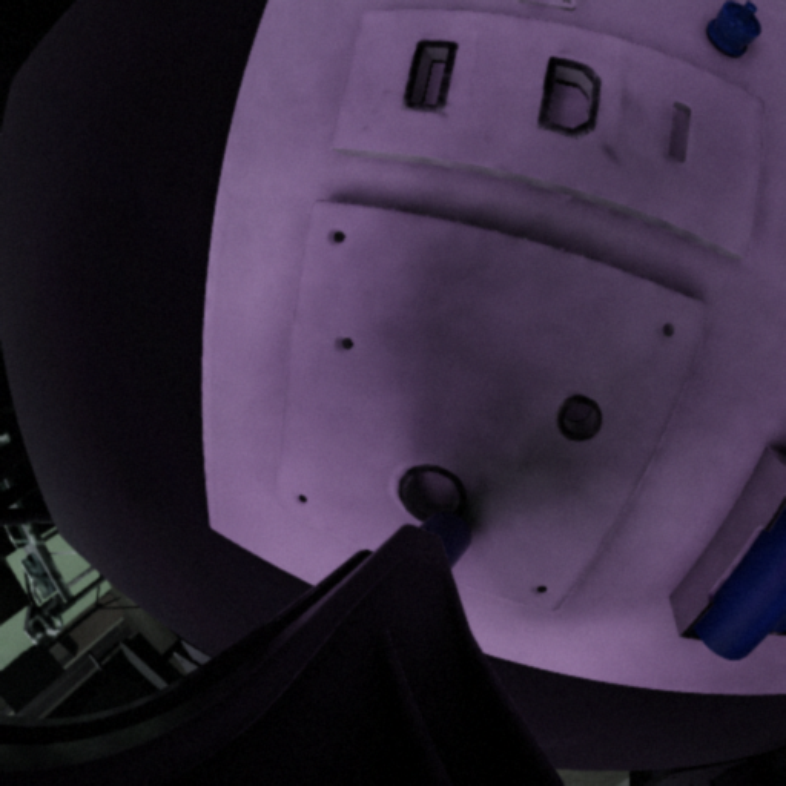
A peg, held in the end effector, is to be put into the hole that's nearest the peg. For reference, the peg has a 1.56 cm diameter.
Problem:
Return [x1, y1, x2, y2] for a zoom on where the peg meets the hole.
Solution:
[340, 450, 540, 650]
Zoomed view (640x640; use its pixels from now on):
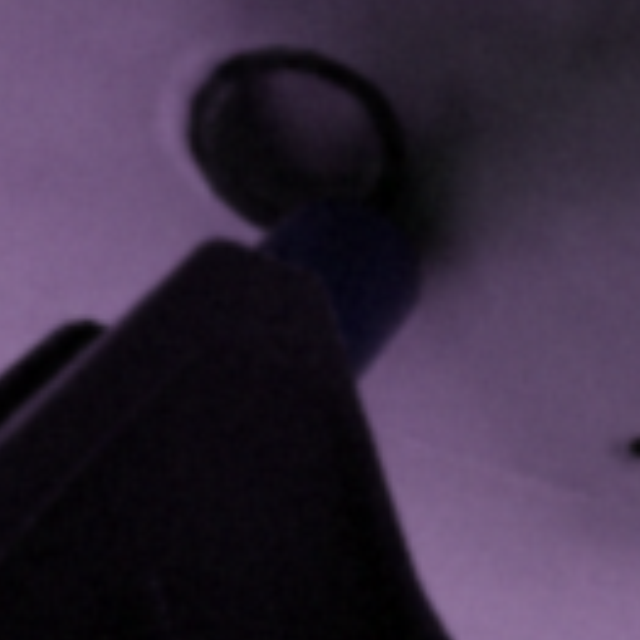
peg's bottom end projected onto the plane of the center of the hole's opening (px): (354, 252)
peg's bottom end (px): (348, 268)
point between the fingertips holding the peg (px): (179, 305)

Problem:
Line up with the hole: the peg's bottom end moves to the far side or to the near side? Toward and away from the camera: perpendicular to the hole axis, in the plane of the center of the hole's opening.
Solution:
near side

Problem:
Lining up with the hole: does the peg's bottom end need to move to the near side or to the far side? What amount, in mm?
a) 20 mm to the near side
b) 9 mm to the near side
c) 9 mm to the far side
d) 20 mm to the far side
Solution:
b
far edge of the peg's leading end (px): (319, 326)
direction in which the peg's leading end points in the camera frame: [0.50, -0.09, 0.86]
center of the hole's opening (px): (296, 148)
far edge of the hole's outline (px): (271, 212)
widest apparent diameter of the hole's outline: 175 px
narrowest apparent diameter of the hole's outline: 143 px

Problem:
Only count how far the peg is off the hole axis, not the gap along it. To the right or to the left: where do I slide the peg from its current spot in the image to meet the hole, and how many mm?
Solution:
To the left, 9 mm

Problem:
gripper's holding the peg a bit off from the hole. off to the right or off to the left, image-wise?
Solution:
to the right
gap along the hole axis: 3 mm

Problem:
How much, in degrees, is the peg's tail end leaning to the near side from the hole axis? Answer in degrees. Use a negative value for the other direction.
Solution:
+8

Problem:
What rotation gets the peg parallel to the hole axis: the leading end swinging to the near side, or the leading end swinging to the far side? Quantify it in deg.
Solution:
8° to the near side

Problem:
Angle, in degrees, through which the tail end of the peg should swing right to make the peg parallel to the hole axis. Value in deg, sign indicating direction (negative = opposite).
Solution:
+13
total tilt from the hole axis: 15°
